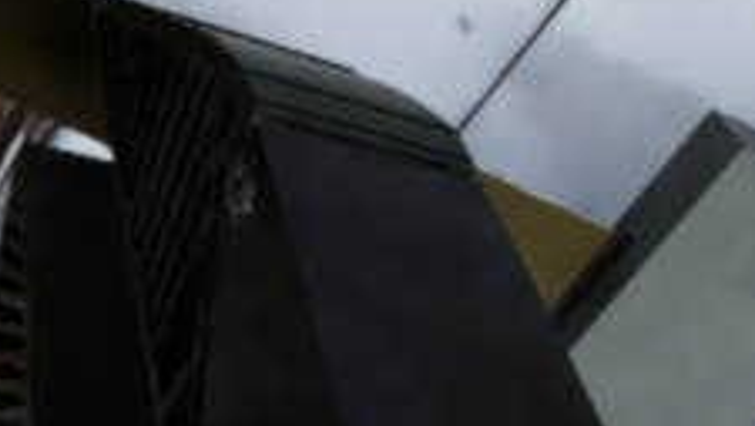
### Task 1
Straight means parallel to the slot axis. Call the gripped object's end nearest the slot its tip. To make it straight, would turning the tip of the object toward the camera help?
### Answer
No
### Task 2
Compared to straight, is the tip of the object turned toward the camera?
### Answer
Yes
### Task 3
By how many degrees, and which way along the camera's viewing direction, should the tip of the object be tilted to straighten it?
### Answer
12° away from the camera
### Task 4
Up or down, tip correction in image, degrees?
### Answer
Up 6°
